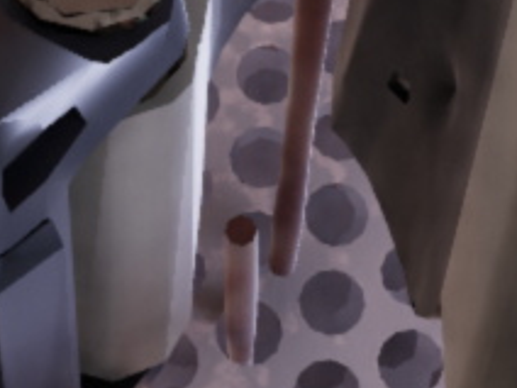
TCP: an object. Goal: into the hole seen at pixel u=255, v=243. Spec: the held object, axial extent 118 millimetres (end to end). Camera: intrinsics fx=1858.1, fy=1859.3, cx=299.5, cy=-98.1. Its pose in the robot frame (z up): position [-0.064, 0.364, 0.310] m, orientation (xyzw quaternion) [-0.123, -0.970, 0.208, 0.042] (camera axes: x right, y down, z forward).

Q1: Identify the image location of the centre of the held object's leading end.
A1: x=282, y=264
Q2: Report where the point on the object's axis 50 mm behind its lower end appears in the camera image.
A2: x=303, y=86
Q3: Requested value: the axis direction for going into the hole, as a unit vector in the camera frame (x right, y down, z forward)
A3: [-0.03, 0.41, 0.91]
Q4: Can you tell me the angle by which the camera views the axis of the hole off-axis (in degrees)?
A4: 14°
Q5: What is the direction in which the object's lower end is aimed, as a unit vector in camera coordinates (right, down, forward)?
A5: [-0.05, 0.51, 0.86]
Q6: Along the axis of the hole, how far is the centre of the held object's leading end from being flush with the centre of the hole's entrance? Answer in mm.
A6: Can't tell exactly from nearly end-on: about 0 to 22 mm. A look from the side would settle it.
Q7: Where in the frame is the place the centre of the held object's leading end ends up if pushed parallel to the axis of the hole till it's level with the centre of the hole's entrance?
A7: x=281, y=270
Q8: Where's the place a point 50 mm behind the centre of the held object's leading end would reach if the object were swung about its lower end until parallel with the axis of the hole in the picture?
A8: x=293, y=142
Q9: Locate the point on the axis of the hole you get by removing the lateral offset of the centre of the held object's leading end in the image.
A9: x=255, y=236
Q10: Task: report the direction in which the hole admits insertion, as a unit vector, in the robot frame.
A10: [0.00, 0.00, -1.00]
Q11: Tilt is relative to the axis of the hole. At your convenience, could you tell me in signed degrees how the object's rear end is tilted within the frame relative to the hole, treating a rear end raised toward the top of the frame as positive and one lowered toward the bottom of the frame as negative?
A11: +7°
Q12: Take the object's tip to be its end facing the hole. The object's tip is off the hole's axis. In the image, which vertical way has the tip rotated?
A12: Down
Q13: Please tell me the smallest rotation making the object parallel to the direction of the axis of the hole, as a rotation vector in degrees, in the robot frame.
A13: [-6, 3, 0]
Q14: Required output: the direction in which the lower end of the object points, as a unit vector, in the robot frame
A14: [0.05, 0.11, -0.99]
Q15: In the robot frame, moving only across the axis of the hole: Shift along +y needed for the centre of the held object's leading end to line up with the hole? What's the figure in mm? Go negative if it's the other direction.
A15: -4
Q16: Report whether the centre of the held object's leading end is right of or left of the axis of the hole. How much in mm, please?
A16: Right, 3 mm
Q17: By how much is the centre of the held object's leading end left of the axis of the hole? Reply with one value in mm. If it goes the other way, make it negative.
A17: -3
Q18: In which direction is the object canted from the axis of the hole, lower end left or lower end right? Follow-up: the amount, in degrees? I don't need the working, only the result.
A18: Left, 1°
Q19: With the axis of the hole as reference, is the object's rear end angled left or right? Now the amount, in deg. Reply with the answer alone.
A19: Right, 1°
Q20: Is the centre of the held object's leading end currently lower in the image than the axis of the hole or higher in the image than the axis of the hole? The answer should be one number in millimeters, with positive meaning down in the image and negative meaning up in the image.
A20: +3
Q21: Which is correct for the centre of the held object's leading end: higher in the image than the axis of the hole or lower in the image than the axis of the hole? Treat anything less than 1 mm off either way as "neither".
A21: Lower
